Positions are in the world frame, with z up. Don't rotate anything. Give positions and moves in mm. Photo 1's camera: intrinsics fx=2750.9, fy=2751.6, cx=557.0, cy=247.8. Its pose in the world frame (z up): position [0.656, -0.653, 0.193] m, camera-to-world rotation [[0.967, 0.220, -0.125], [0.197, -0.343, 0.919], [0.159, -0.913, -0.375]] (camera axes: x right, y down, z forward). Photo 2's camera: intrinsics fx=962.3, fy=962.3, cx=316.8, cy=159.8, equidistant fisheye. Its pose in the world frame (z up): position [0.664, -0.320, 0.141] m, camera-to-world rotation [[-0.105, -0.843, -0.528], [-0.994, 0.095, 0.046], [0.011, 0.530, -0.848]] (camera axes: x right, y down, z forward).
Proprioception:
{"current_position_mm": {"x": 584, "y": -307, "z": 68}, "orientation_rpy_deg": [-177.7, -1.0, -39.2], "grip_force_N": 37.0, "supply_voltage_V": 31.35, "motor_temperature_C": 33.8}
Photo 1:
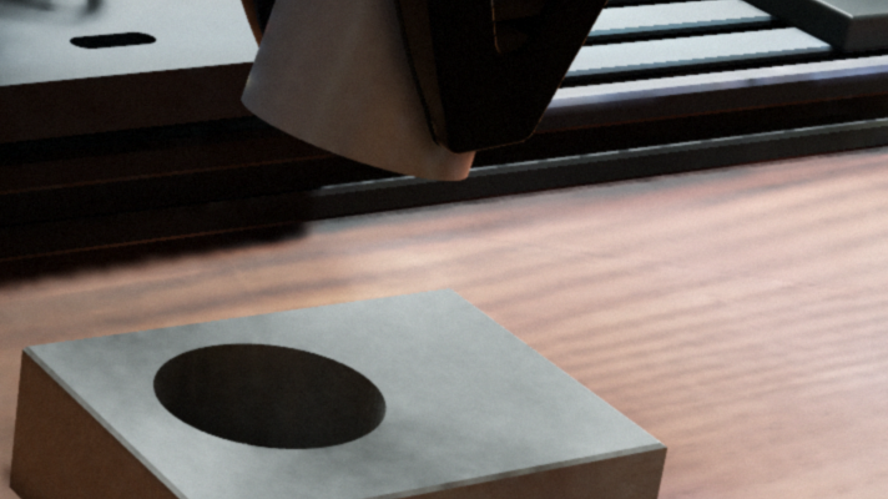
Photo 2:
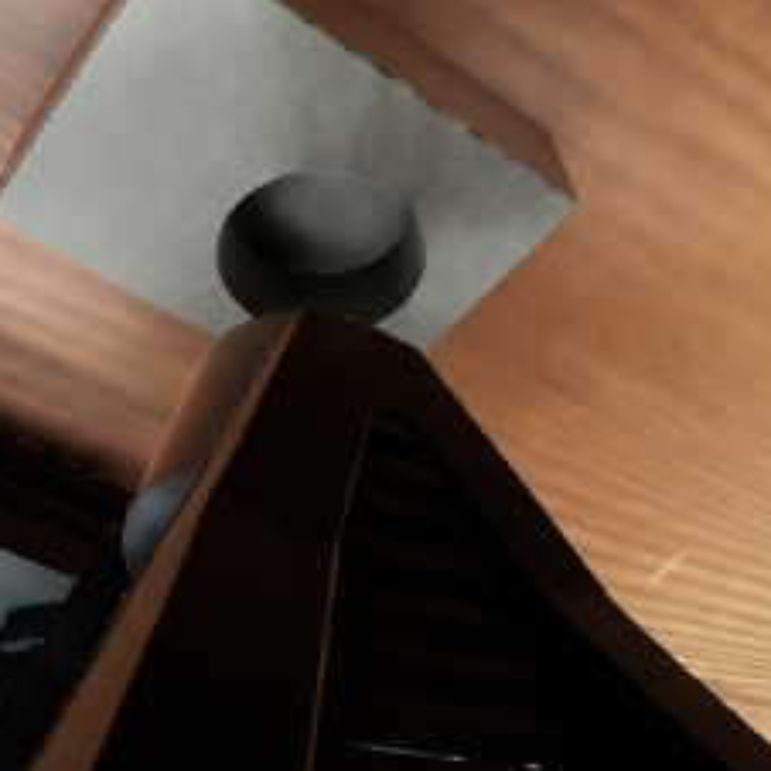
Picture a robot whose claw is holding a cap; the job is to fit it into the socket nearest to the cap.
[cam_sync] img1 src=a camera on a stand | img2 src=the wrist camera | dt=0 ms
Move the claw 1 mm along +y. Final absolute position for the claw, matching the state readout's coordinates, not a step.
{"x": 584, "y": -306, "z": 68}
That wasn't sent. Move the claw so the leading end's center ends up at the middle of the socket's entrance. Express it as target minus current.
{"x": -7, "y": 0, "z": -41}
